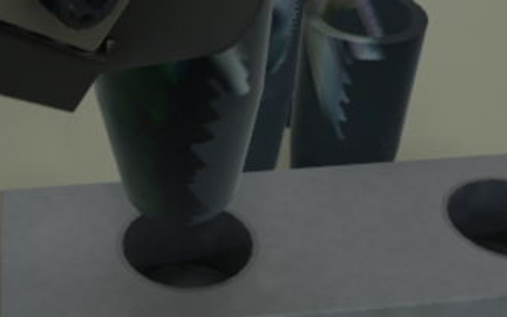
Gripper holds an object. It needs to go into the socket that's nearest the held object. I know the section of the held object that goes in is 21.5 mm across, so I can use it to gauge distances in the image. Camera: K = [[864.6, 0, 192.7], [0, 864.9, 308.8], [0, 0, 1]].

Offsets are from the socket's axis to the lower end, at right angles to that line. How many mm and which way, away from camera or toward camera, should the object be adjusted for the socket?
1.3 mm toward the camera.

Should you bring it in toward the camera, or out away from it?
In toward the camera

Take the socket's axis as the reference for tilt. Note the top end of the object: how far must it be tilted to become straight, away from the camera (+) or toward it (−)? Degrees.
19°

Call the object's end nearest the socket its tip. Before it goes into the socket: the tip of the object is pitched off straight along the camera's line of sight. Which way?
Away from the lens

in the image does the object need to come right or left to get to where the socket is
right

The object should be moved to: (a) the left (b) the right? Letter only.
b

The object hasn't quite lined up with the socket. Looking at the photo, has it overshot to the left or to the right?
It has overshot to the left.
